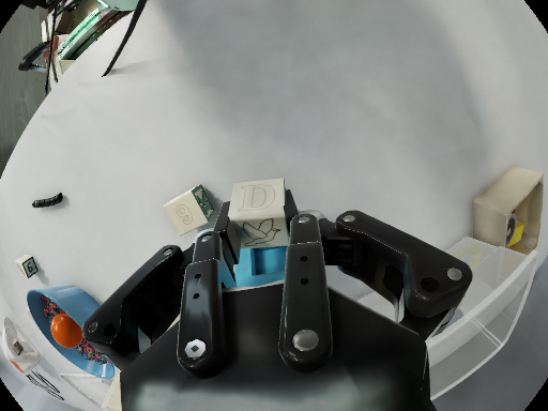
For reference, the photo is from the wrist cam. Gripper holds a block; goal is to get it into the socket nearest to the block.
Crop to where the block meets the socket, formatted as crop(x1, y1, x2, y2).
crop(180, 150, 330, 300)
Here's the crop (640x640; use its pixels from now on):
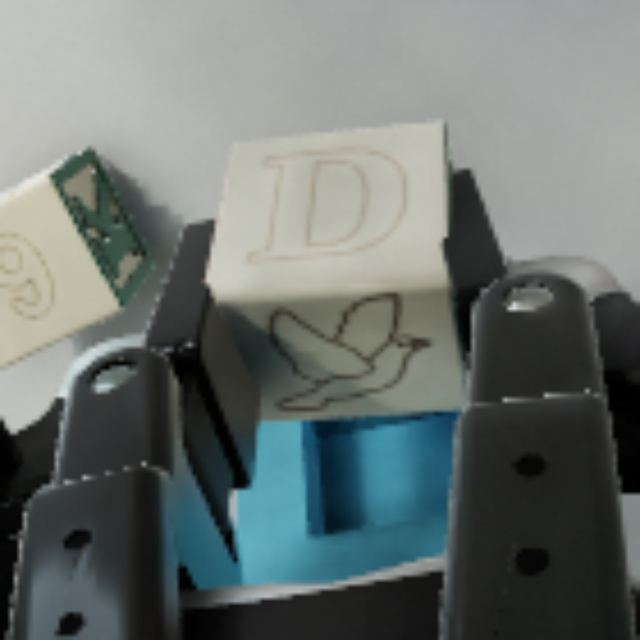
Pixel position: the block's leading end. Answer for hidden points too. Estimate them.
x=368, y=339
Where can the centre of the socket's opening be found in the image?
x=396, y=444
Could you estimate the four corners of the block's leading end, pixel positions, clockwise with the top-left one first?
x=279, y=273, x=466, y=257, x=473, y=414, x=261, y=427
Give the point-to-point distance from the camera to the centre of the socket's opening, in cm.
15.9 cm
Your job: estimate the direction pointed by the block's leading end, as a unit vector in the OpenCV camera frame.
[0.14, 0.68, 0.72]
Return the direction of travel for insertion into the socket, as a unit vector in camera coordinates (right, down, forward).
[0.17, 0.75, 0.64]
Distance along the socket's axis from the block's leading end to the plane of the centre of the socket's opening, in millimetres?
22.4 mm
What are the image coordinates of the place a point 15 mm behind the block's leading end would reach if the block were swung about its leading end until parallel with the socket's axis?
x=348, y=266
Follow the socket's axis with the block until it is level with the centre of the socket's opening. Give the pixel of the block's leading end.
x=394, y=428
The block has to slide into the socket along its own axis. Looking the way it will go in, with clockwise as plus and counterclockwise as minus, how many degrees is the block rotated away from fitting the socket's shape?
+8°
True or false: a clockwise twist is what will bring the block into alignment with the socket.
False
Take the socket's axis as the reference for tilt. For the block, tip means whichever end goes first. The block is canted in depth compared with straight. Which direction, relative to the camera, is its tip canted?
Away from the camera
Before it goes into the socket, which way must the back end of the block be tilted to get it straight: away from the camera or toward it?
The back end must be tilted 6° away from the camera.
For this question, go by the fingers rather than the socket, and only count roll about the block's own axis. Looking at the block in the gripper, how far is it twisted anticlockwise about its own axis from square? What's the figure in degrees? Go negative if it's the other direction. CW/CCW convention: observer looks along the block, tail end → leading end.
-8
